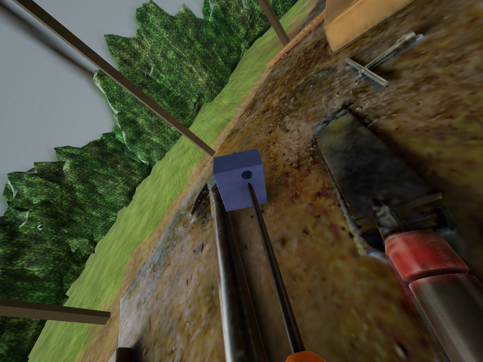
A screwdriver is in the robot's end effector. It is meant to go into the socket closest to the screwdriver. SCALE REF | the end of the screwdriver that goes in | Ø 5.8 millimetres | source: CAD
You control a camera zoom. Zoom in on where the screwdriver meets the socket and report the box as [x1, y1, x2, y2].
[190, 140, 290, 240]
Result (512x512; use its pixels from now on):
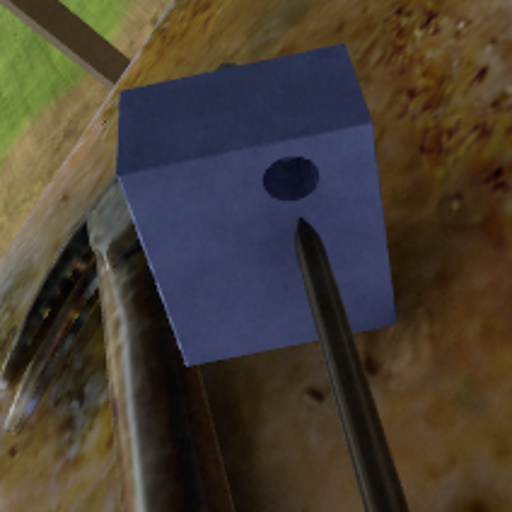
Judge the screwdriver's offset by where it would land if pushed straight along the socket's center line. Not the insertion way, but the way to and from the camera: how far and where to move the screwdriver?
3.0 mm closer to the camera
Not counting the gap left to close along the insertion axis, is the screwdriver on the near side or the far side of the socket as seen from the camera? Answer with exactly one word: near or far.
far
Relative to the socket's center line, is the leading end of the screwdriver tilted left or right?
Left
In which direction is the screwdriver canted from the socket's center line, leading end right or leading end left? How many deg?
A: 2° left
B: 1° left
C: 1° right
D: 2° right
A
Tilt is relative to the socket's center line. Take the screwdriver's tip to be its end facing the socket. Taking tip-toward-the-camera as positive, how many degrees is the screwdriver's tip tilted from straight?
-6 degrees
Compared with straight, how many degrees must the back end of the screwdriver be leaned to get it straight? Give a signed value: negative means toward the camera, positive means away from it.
+6°
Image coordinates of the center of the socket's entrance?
(291,179)
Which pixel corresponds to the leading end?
(300,219)
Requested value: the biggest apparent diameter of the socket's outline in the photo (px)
57
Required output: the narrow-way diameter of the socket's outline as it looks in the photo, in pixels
45
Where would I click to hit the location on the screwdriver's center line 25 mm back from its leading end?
(324,298)
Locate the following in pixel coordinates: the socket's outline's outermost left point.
(263,185)
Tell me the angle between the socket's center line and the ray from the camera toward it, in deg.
38
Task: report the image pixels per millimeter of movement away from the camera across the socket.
3.9
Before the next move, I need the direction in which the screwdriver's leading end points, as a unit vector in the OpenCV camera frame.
[-0.12, -0.54, 0.83]
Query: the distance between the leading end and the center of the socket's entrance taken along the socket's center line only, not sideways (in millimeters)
9.2
